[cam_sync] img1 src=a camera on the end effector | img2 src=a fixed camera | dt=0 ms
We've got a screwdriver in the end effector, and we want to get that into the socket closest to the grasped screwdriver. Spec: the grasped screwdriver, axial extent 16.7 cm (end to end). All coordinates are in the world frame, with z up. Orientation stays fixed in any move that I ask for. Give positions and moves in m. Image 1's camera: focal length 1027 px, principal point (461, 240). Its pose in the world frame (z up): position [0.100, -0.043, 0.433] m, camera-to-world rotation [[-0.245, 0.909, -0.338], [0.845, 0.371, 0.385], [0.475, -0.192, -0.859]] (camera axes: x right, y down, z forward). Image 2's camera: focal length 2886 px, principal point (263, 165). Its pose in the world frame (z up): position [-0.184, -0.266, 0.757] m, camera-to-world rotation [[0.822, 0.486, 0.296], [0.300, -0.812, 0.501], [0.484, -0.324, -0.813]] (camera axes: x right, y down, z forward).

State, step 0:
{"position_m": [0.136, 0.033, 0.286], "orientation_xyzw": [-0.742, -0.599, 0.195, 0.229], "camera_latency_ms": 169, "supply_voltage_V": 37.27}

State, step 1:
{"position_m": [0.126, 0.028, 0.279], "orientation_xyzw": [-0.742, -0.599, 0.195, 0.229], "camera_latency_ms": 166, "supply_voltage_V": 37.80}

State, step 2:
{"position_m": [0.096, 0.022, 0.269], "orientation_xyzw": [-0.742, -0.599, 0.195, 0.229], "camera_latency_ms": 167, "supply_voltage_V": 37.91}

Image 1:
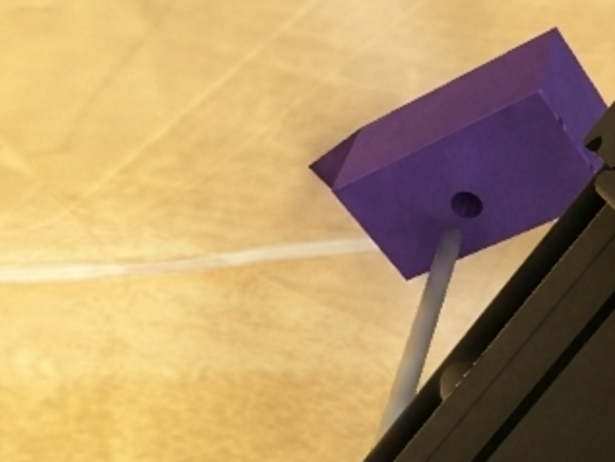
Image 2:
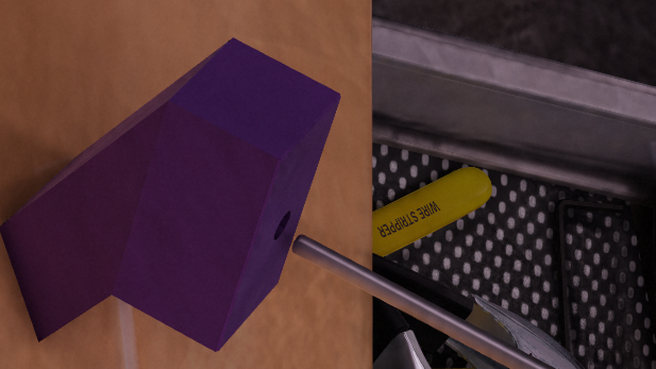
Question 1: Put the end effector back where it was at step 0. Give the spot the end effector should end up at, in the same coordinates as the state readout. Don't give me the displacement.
[0.136, 0.033, 0.286]
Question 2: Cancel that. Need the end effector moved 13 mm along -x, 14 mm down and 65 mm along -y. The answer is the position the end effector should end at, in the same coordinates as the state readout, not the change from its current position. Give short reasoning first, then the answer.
Now at [0.096, 0.022, 0.269]
Move by [-0.013, -0.065, -0.014]
x: 0.096 - 0.013 = 0.083
y: 0.022 - 0.065 = -0.043
z: 0.269 - 0.014 = 0.255
=> [0.083, -0.043, 0.255]
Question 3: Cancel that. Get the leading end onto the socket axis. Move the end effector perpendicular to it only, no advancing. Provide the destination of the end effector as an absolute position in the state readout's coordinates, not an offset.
[0.093, 0.021, 0.275]
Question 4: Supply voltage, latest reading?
37.91 V
